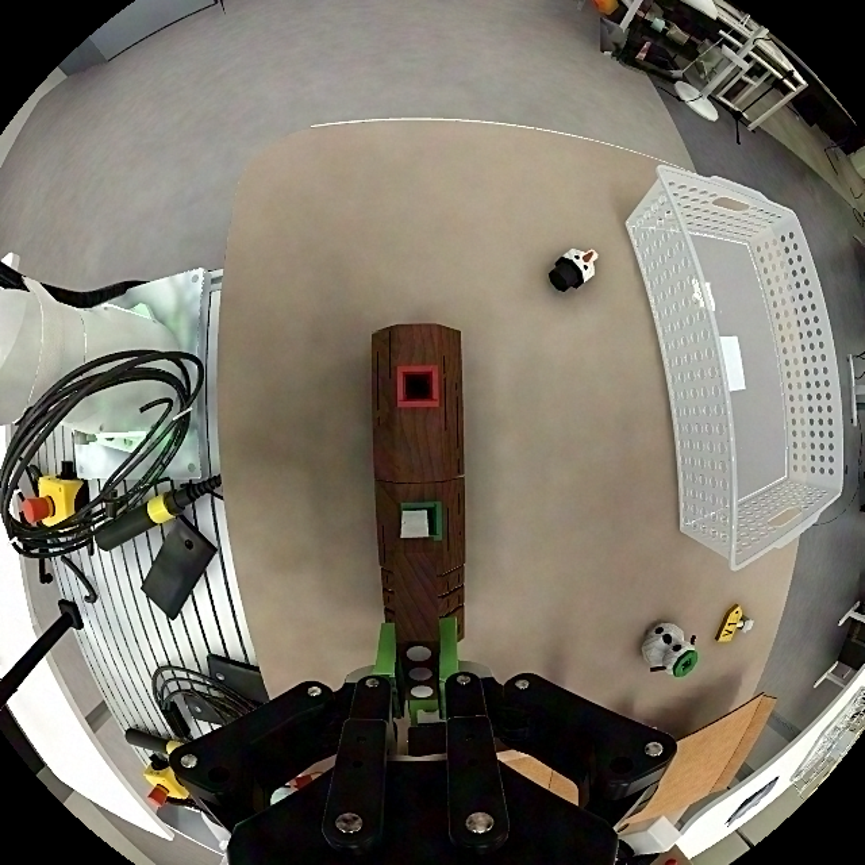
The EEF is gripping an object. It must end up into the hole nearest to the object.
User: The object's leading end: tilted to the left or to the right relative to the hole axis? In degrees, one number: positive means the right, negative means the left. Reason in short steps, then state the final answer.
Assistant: Leading end at (415, 518)
50 mm back along its center line: (415, 577)
If it were straight, that would be at (417, 551)
The difference has a component of 2.5 px to the left
At about 2.67 px/mm, that's 2.5 / 2.67 = 0.9 mm
Its tail end leans asin(0.9 / 50) = 1° that way, so its leading end points to the right
Answer: 1

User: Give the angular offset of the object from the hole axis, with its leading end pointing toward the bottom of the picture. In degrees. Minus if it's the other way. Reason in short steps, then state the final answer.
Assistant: Leading end at (415, 518)
50 mm back along its center line: (415, 577)
If it were straight, that would be at (417, 551)
The difference has a component of 27.2 px toward the bottom of the picture
At about 2.42 px/mm, that's 27.2 / 2.42 = 11.2 mm
Its tail end leans asin(11.2 / 50) = 13° that way, so its leading end points toward the top of the picture
Answer: -13

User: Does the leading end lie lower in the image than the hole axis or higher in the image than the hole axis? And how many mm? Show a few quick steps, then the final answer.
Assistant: Leading end at (415, 518), hole at (421, 521)
Gap along the axis ≈ 5.1 mm
Pushed straight in, it lands at (415, 515)
Its miss has a component of 6.5 px toward the top of the picture
Scale that way ≈ 1.85 px/mm
Offset = 6.5 / 1.85 = 3.5 mm
Answer: higher, 3.5 mm

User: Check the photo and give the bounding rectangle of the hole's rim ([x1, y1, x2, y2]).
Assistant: [407, 508, 435, 535]

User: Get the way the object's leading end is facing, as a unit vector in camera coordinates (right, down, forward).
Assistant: [-0.04, -0.24, 0.97]

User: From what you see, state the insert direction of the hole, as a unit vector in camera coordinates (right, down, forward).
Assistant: [-0.06, -0.02, 1.00]
